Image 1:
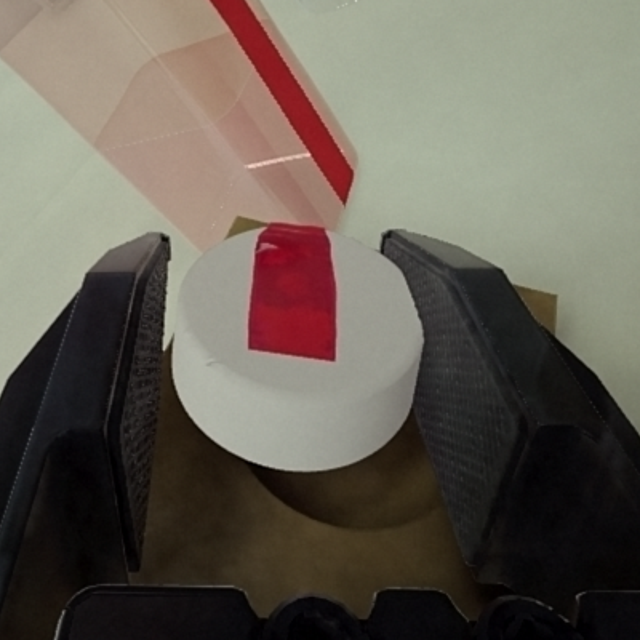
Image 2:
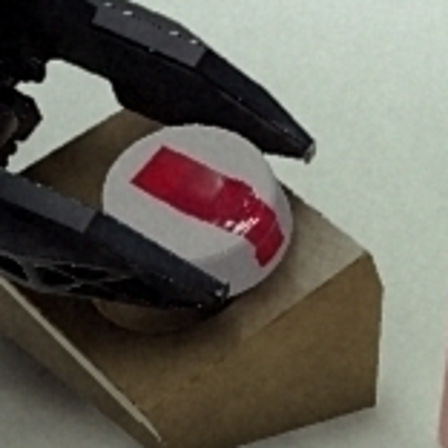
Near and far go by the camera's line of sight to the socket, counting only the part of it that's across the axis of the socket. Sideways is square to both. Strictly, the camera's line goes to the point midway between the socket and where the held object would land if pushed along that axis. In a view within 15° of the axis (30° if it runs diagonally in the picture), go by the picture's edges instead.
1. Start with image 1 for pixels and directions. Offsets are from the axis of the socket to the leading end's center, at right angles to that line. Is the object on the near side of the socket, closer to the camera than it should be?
No
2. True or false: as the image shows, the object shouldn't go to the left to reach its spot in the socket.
True
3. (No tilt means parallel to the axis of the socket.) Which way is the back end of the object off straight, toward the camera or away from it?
Away from the camera, by 11.7°.
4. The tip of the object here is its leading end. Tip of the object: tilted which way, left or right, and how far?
4.2° to the left
